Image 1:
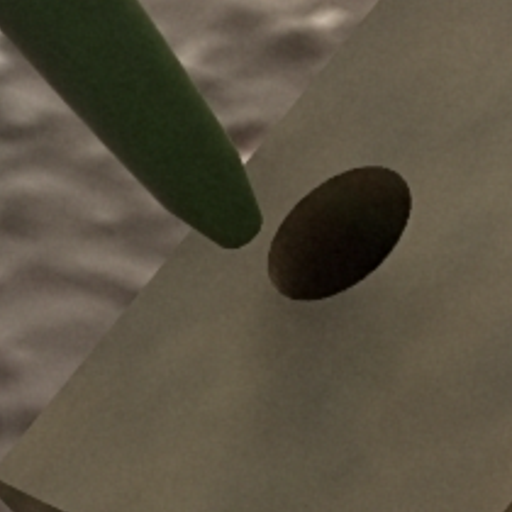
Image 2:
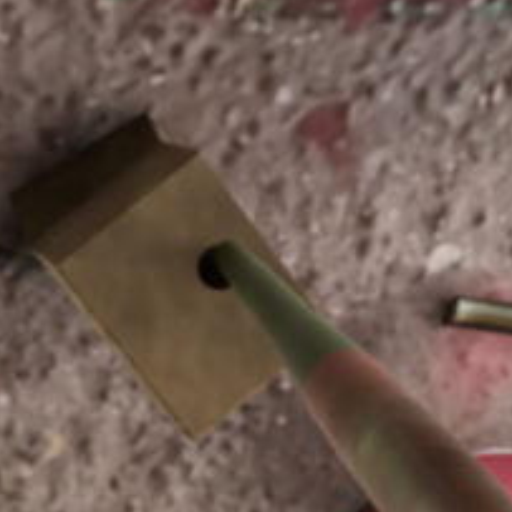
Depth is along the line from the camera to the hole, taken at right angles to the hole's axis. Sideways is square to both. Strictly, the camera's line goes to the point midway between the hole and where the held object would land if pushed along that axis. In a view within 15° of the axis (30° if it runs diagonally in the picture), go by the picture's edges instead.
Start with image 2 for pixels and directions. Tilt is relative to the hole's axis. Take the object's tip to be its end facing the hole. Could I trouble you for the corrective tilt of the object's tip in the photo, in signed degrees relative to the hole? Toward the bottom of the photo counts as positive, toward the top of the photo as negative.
+5°
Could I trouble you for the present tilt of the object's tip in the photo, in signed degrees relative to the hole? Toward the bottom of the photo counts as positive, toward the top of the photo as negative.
-5°
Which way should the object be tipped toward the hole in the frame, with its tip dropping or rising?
dropping
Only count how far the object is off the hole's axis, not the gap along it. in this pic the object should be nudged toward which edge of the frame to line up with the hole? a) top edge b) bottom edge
b
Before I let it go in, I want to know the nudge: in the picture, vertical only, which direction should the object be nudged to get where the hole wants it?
Down
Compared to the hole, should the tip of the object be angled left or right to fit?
Left.
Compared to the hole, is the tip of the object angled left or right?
Right.
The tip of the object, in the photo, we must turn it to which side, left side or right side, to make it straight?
left
